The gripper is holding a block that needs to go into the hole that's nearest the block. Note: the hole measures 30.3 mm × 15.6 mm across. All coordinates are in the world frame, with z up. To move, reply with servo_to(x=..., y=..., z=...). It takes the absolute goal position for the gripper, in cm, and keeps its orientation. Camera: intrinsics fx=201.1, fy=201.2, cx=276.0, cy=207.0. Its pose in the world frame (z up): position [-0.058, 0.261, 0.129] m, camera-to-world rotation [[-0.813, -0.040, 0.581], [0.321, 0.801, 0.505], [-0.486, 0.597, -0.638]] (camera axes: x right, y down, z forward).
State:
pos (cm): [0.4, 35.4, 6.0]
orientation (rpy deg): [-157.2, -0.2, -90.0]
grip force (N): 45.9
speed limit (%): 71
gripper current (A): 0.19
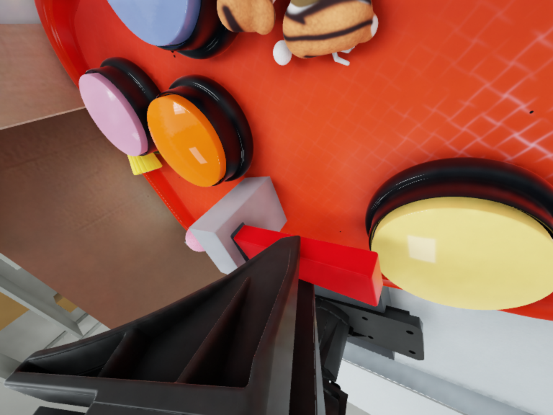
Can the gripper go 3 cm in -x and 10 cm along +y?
servo_to(x=-2.6, y=45.4, z=6.0)

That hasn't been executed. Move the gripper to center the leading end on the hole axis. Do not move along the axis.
servo_to(x=0.4, y=35.4, z=6.1)
